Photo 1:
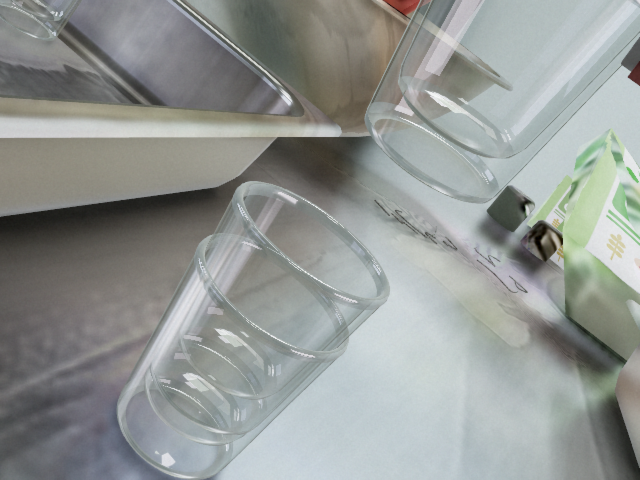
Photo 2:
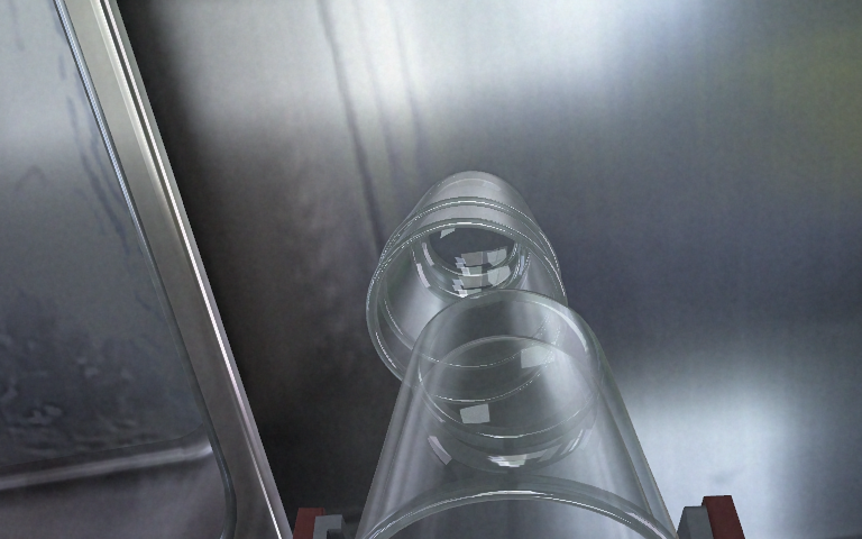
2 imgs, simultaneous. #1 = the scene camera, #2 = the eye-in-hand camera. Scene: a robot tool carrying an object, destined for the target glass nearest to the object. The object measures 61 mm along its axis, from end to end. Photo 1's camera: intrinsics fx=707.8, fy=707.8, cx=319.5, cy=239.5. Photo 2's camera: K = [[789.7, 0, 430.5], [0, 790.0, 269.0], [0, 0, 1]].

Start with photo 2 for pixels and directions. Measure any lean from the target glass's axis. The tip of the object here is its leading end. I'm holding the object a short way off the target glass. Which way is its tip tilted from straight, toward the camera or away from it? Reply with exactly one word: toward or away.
toward
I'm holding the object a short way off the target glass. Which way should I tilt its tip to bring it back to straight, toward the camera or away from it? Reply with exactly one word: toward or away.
away
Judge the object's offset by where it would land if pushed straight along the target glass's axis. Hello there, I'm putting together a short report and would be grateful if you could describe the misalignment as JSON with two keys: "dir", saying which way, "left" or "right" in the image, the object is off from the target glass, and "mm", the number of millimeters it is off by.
{"dir": "right", "mm": 9.4}
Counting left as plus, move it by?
9.4 mm
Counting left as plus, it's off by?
-9.4 mm
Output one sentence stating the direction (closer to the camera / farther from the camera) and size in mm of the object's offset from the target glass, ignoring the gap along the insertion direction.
The object is 4.8 mm closer to the camera.
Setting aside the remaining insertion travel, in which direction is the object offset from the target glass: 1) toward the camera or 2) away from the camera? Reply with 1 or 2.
1
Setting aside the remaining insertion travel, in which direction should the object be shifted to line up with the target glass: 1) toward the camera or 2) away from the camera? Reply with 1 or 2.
2
